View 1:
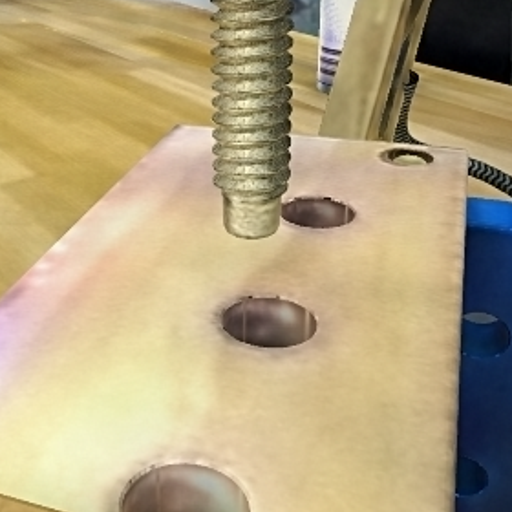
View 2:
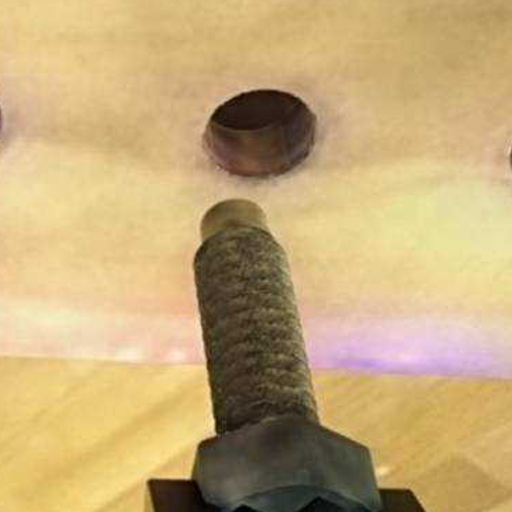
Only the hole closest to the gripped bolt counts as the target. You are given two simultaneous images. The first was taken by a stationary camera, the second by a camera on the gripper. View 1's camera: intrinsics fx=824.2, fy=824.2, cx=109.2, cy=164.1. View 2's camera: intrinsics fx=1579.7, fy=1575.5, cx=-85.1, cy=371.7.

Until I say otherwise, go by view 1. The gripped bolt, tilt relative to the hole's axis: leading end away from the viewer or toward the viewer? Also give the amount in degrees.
0°

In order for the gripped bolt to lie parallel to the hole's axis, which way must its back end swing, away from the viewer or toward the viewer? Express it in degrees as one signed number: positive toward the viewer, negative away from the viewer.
0

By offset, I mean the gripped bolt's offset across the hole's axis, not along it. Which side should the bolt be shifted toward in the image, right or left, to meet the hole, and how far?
Right, 2.9 mm

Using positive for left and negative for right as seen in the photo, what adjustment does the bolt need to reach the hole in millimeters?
-2.9 mm

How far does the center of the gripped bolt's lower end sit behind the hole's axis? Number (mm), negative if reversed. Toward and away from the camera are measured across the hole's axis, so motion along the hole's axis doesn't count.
4.8

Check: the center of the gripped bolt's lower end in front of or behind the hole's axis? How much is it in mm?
Behind, 4.8 mm
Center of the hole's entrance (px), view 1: (269, 319)
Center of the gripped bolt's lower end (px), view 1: (251, 228)
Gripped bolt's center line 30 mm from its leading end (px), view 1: (251, 33)
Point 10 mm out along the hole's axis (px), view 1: (270, 261)
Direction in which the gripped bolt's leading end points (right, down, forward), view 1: [0.06, 0.93, 0.37]
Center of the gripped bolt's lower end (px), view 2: (232, 221)
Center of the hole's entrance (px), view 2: (259, 135)
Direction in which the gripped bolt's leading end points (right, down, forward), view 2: [0.03, -0.72, 0.69]
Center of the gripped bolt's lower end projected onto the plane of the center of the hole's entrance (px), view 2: (223, 158)
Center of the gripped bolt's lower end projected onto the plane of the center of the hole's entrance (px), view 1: (250, 302)

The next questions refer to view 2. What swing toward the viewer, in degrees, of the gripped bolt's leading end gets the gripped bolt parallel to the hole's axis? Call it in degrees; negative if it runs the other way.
-1
